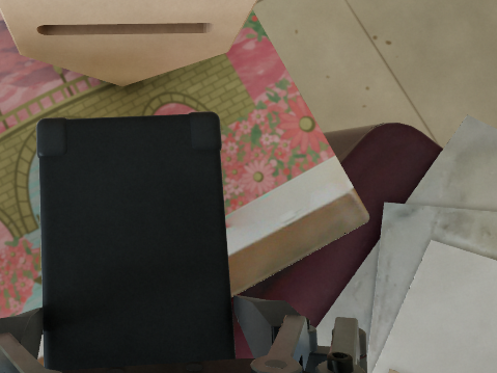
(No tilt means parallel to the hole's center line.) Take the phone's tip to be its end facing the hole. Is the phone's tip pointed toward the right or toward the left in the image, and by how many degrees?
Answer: Toward the left, 2°
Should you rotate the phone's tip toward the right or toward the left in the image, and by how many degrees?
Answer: Toward the right, 2°
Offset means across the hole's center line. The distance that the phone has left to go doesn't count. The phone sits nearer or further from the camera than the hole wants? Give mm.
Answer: Nearer, 4 mm.
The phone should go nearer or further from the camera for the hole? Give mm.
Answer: Further, 4 mm.
